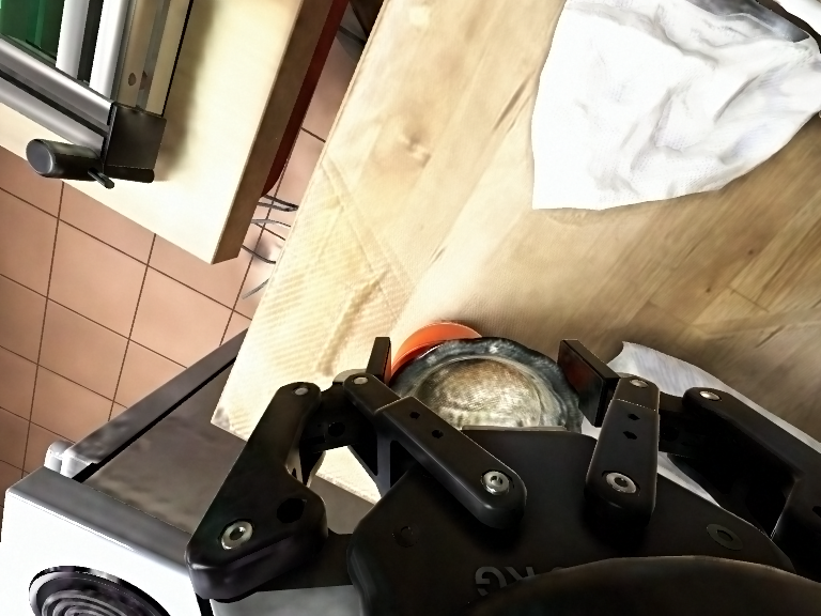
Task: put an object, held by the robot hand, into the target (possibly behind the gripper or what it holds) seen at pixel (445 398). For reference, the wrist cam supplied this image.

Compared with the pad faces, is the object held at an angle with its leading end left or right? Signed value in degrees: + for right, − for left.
+4.3
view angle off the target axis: 33.8 degrees
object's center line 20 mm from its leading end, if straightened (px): (475, 419)
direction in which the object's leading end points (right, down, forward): [0.09, -0.32, 0.94]
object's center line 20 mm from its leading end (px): (476, 419)
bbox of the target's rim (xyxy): [386, 343, 506, 446]
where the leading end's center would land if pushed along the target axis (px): (469, 379)

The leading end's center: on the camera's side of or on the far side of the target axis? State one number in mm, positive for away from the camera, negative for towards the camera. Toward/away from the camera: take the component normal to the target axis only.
-12.0

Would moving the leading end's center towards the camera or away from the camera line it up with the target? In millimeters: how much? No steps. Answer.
away, 12.0 mm
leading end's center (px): (472, 395)
